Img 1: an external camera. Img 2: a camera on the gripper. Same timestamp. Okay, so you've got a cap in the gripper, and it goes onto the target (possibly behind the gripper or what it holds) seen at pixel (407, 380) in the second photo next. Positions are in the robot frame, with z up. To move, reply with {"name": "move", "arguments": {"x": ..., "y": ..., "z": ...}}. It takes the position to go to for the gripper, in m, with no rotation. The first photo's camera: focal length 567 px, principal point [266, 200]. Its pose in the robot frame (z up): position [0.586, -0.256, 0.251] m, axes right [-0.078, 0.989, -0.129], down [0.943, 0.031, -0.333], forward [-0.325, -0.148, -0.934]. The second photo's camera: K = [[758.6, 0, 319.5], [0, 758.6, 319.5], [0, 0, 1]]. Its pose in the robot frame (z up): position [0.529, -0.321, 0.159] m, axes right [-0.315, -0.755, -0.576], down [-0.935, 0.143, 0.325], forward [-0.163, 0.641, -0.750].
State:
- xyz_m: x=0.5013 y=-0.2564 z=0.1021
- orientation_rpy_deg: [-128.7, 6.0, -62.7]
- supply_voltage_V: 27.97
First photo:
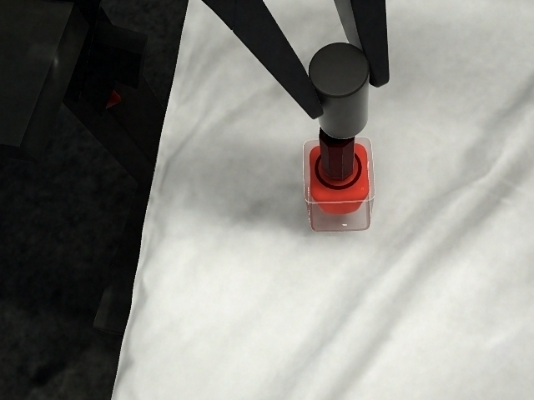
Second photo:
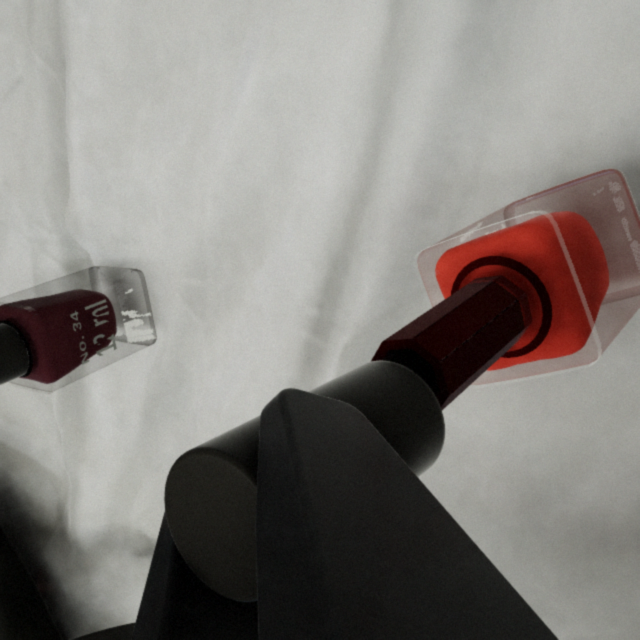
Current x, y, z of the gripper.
x=0.5013 y=-0.2564 z=0.1021
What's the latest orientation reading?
[-128.7, 6.0, -62.7]
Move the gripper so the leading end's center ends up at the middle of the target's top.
{"name": "move", "arguments": {"x": 0.5053, "y": -0.2583, "z": 0.0982}}
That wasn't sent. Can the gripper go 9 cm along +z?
{"name": "move", "arguments": {"x": 0.5013, "y": -0.2564, "z": 0.1921}}
